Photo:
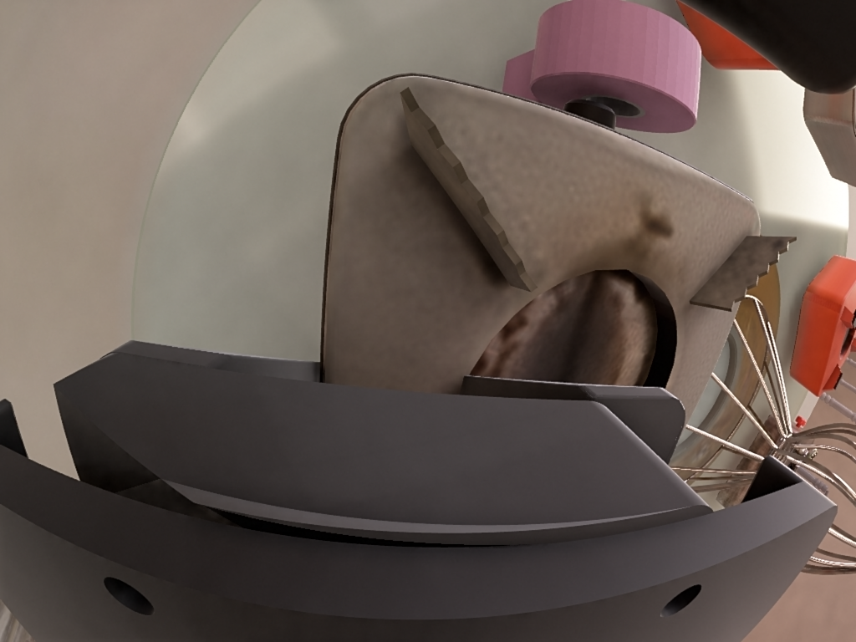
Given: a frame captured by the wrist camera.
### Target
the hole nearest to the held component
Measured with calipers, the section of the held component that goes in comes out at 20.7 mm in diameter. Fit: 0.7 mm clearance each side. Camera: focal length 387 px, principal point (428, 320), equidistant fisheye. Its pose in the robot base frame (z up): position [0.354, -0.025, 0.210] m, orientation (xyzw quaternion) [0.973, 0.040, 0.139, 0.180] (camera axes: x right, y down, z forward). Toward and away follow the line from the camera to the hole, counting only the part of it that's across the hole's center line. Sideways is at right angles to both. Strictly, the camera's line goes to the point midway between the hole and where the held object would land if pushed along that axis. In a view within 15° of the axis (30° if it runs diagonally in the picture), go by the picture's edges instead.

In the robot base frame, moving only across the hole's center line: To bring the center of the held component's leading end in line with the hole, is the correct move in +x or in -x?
+x

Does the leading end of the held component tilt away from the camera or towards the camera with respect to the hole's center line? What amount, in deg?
3 deg towards

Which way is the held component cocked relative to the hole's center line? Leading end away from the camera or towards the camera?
Towards

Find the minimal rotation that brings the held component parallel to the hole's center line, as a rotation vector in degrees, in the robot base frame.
[-3, 0, -1]

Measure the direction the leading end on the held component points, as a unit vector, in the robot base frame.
[0.01, 1.00, 0.06]

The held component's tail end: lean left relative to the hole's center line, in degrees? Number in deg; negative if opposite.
1

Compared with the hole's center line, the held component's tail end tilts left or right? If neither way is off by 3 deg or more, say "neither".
neither

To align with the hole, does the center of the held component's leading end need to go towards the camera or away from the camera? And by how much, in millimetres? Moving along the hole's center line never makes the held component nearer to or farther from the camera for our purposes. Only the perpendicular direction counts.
8.7 mm away

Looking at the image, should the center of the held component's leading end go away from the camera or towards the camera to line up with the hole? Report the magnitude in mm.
8.7 mm away

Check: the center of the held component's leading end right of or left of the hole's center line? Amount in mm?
8.3 mm left

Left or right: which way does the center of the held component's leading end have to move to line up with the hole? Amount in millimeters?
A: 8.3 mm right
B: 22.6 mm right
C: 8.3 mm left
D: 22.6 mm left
A

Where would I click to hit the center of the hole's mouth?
(612, 106)

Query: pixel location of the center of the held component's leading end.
(591, 105)

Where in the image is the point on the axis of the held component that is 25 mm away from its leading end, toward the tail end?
(580, 168)

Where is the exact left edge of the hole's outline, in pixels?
(584, 101)

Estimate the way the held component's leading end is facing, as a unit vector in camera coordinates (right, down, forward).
[0.15, -0.91, -0.39]

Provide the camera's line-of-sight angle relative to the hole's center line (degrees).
73

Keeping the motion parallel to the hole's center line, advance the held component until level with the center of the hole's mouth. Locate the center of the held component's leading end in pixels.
(592, 96)
